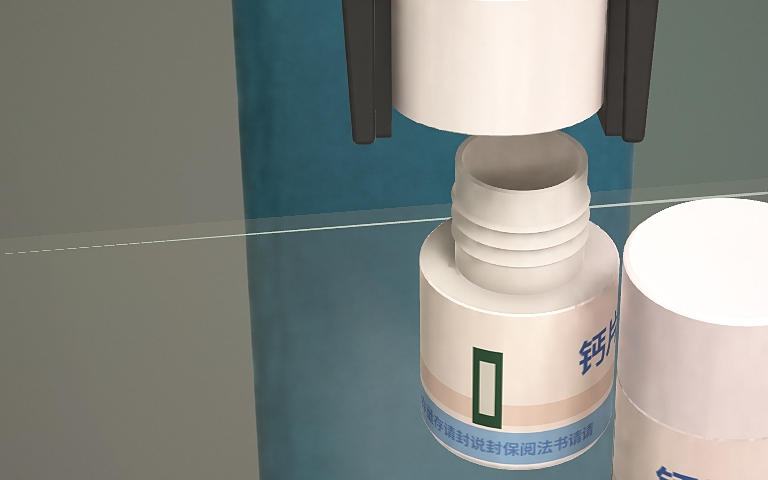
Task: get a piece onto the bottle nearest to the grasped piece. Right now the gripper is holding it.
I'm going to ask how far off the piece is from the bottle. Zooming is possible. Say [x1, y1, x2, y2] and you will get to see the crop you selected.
[320, 0, 690, 370]
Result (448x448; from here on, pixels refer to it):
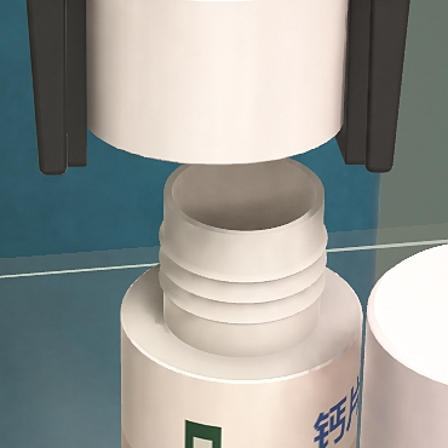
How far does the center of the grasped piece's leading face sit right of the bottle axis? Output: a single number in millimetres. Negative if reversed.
-5.1
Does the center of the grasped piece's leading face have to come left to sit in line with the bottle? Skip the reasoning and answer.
No
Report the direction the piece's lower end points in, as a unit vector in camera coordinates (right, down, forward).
[0.00, 0.91, 0.42]
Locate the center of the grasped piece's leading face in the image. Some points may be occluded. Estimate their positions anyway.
[212, 116]
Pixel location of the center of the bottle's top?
[244, 191]
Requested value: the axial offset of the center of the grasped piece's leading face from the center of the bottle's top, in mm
20.7 mm
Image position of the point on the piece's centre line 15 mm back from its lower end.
[214, 24]
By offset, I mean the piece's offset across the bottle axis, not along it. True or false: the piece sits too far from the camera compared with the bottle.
False
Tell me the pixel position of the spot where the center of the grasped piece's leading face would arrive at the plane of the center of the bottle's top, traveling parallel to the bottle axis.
[211, 229]
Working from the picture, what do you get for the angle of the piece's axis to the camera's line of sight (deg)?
68.8°
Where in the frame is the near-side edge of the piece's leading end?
[211, 166]
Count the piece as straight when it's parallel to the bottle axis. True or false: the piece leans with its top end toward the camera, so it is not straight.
False
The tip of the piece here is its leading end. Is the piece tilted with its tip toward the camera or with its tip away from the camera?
It's tilted 9.3° with its tip toward the camera.
